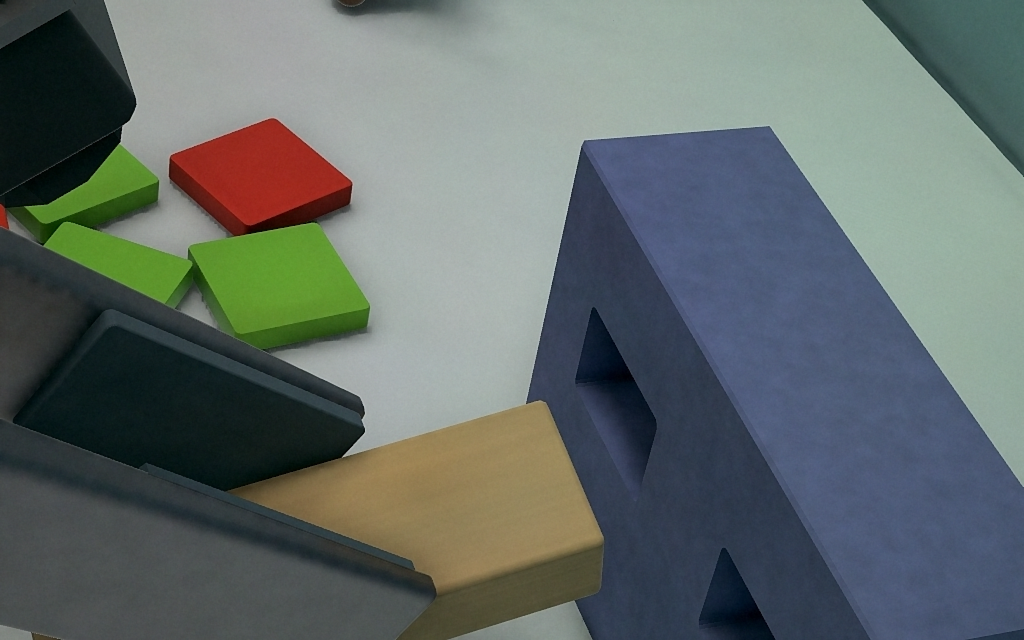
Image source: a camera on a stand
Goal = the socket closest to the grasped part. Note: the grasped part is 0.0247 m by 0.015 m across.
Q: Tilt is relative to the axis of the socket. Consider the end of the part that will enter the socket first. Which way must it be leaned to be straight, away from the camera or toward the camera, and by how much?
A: Away from the camera, 10°
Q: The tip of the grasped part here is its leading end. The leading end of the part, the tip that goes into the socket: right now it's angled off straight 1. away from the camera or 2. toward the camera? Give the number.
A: 2
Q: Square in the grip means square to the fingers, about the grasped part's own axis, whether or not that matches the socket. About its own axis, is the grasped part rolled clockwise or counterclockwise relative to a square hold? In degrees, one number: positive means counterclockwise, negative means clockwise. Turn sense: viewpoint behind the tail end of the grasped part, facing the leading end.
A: -11
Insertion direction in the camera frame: [0.93, -0.10, 0.34]
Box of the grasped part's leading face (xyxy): [544, 394, 607, 594]
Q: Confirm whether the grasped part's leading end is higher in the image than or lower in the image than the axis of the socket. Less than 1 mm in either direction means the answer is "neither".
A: Lower
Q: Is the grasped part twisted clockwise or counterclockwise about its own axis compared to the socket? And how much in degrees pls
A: Clockwise, 10°
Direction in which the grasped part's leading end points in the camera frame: [0.95, -0.27, 0.19]
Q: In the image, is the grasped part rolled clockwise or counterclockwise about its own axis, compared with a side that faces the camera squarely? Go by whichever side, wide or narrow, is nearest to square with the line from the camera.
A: Counterclockwise
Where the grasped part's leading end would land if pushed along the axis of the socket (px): (655, 482)
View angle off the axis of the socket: 67°
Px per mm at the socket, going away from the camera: 2.6
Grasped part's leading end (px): (574, 494)
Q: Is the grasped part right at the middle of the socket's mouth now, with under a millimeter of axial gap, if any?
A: No
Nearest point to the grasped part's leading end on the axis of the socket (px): (534, 412)
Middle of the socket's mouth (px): (614, 402)
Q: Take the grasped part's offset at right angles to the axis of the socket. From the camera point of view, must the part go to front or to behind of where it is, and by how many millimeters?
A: To behind, 11 mm
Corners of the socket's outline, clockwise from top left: (592, 303), (658, 423), (635, 505), (573, 384)
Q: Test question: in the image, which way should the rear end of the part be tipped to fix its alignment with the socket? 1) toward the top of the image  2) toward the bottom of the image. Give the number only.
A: 1
